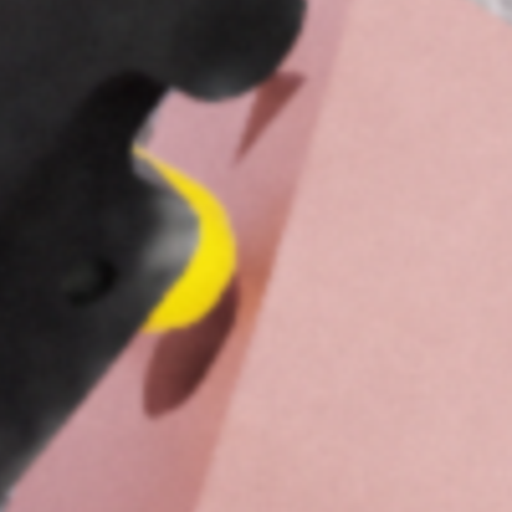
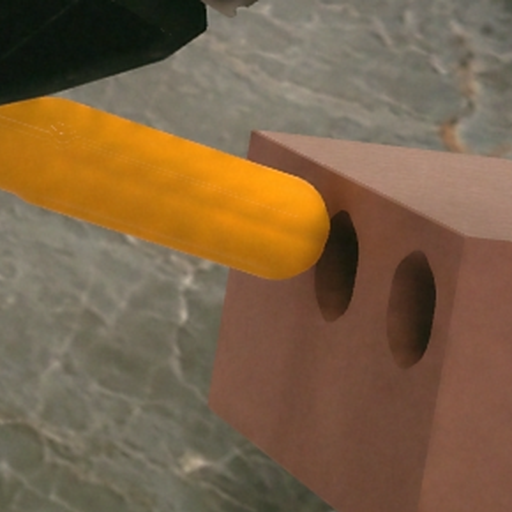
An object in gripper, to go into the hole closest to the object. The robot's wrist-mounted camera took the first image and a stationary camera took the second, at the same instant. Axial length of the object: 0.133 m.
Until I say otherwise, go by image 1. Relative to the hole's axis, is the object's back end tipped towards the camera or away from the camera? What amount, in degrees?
Towards, 13°
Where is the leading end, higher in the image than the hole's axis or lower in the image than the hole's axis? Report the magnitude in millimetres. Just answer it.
Higher, 7 mm
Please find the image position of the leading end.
(207, 281)
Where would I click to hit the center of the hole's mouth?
(190, 341)
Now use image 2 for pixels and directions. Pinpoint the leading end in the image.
(317, 239)
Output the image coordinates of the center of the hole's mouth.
(336, 266)
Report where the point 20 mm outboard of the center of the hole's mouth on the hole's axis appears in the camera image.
(218, 254)
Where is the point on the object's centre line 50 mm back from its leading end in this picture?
(46, 150)
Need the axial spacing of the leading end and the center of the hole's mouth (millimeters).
2 mm
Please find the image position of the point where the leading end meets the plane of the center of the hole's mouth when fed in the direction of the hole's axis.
(326, 240)
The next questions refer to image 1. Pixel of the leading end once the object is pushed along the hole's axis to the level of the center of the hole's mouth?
(220, 288)
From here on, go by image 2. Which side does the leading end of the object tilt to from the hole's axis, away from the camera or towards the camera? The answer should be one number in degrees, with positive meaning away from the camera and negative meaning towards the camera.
8
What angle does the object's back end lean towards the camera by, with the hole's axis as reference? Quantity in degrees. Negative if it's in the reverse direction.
8
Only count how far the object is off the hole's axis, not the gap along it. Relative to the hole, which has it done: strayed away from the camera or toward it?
away
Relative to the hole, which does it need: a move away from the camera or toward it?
toward
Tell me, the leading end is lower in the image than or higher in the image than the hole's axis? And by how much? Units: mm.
Higher, 4 mm
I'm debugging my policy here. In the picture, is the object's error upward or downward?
Upward
